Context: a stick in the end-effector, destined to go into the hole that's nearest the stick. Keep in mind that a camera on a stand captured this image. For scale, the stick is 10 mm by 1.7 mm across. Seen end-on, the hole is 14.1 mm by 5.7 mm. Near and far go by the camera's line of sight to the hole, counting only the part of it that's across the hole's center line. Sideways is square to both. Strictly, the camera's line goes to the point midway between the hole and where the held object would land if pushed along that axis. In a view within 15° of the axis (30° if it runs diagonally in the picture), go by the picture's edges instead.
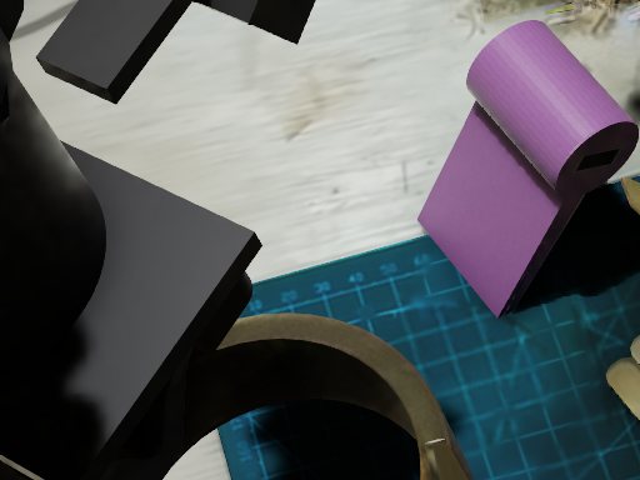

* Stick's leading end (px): [622, 179]
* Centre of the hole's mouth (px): [597, 159]
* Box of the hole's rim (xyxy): [575, 148, 619, 171]
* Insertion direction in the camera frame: [-0.54, -0.69, 0.48]
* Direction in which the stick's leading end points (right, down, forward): [-0.59, -0.59, 0.54]
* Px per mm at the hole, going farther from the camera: 1.6
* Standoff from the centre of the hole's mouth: 10.0 mm
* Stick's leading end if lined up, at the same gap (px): [619, 184]
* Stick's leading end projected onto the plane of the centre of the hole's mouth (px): [600, 154]
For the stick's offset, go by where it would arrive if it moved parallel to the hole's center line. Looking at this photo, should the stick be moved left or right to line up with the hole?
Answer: It should be moved left.
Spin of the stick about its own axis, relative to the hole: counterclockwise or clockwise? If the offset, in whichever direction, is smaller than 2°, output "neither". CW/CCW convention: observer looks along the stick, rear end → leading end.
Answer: Counterclockwise
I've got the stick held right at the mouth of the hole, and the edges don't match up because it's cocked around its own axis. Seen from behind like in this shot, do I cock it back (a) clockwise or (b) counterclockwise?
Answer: a
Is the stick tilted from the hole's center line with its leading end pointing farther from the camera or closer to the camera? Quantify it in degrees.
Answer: 3° farther
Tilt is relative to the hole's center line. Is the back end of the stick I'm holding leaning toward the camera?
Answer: Yes.
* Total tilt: 7°
